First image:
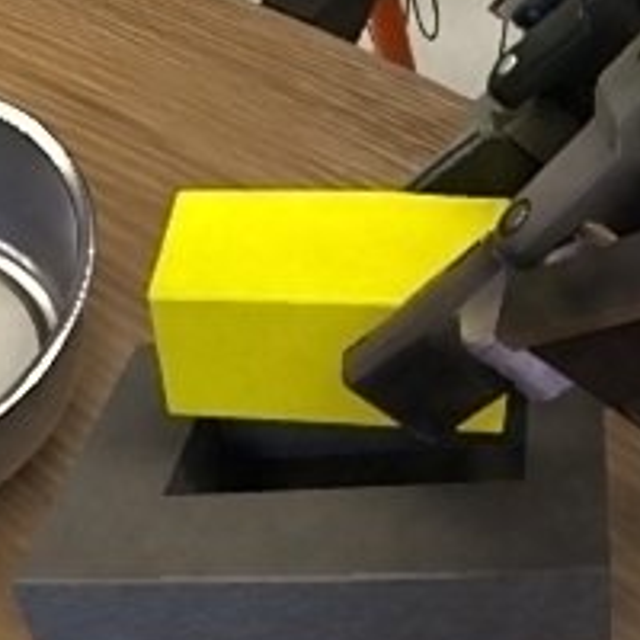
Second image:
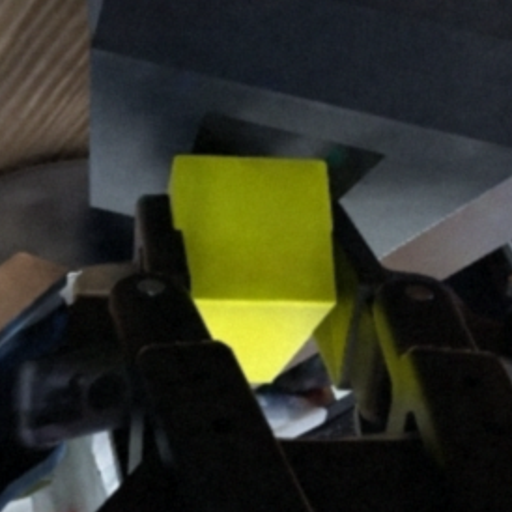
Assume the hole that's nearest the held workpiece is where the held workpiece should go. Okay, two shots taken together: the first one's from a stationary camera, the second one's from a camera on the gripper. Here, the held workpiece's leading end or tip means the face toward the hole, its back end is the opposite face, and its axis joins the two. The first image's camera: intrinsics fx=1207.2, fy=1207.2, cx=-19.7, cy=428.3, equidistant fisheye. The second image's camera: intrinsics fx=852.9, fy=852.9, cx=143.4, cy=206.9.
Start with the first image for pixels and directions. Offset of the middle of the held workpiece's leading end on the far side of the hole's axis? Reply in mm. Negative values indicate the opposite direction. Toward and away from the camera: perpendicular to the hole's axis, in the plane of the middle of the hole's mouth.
5.9
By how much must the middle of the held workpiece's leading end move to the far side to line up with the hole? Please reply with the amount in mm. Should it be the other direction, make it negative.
-5.9
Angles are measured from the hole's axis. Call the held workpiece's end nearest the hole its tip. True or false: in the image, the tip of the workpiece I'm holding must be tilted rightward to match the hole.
True
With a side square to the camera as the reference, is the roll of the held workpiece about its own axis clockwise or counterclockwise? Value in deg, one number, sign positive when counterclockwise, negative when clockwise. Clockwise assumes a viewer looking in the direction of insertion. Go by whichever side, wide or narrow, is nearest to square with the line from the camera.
-7.0
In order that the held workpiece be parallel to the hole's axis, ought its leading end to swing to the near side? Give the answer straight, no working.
yes
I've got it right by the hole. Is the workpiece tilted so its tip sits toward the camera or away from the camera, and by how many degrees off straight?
Tip away from the camera, 14.3°
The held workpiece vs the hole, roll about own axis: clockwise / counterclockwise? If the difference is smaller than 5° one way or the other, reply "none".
none
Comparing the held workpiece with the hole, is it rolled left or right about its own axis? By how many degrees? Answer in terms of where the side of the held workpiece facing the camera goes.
right, 1.2°
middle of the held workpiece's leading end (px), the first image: [342, 367]
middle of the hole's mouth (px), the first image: [351, 430]
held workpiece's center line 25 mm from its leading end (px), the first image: [336, 261]
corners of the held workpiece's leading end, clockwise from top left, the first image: [197, 308], [503, 321], [503, 436], [169, 416]
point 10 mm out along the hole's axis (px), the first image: [342, 384]
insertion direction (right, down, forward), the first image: [0.33, 0.82, 0.48]
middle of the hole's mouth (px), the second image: [261, 183]
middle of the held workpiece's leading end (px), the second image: [227, 220]
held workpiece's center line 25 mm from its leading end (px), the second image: [231, 329]
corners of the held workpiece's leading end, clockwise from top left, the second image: [173, 152], [326, 157], [266, 270], [151, 267]
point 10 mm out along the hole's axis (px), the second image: [253, 225]
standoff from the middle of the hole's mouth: 9.9 mm
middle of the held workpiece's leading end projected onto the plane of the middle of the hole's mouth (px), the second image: [235, 178]
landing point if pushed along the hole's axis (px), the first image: [351, 412]
